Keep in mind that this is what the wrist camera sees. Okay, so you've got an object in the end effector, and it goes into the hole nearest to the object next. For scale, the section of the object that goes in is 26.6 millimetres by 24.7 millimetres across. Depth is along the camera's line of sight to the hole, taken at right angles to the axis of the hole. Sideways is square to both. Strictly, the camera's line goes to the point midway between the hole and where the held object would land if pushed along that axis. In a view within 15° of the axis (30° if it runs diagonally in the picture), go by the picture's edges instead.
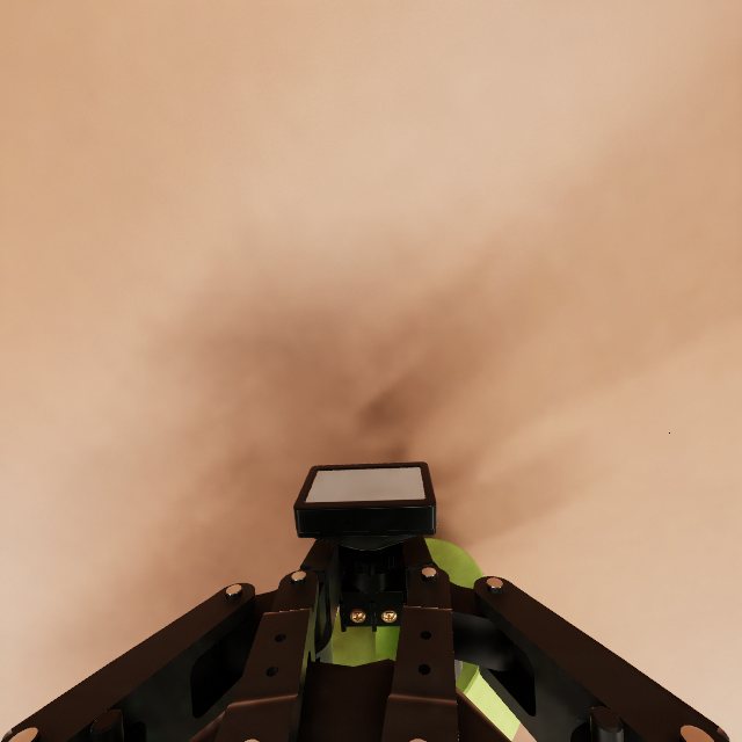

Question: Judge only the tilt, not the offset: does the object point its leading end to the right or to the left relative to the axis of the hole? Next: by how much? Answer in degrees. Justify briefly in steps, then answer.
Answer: Leading end at (375, 607)
50 mm back along its center line: (367, 502)
If it were straight, that would be at (311, 528)
The difference has a component of 60.0 px to the right
At about 2.69 px/mm, that's 60.0 / 2.69 = 22.3 mm
Its rear end leans asin(22.3 / 50) = 26° that way, so its leading end points to the left
So: left, 26 deg

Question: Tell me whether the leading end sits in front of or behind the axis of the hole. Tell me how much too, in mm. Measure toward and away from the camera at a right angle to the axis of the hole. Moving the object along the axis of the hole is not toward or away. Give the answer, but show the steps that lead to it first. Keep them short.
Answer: Leading end at (375, 607), hole at (404, 615)
Gap along the axis ≈ 9.5 mm
Pushed straight in, it lands at (386, 620)
Its miss has a component of 10.8 px away from the viewer
Scale that way ≈ 1.95 px/mm
Offset = 10.8 / 1.95 = 5.5 mm
So: behind, 5.5 mm

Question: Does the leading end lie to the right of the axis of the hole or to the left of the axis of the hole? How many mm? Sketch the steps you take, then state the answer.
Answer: Leading end at (375, 607), hole at (404, 615)
Gap along the axis ≈ 9.5 mm
Pushed straight in, it lands at (386, 620)
Its miss has a component of 17.2 px to the left
Scale that way ≈ 2.52 px/mm
Offset = 17.2 / 2.52 = 6.8 mm
So: left, 6.8 mm

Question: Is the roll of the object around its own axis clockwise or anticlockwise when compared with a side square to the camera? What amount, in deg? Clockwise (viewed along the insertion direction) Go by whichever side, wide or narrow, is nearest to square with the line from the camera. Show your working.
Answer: Across its leading end, its midline runs from (344, 607) to (406, 607)
Square to the camera, that would run from (344, 610) to (406, 604)
So it's rolled about 6° clockwise
So: clockwise, 6 deg

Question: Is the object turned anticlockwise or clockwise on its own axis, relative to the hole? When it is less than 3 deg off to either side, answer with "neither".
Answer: neither
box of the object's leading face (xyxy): [341, 585, 408, 632]
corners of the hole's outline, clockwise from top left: (375, 597), (429, 575), (440, 637), (375, 661)
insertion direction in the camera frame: [0.50, 0.81, 0.30]
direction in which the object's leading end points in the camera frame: [0.06, 0.98, 0.21]
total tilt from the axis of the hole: 27 deg
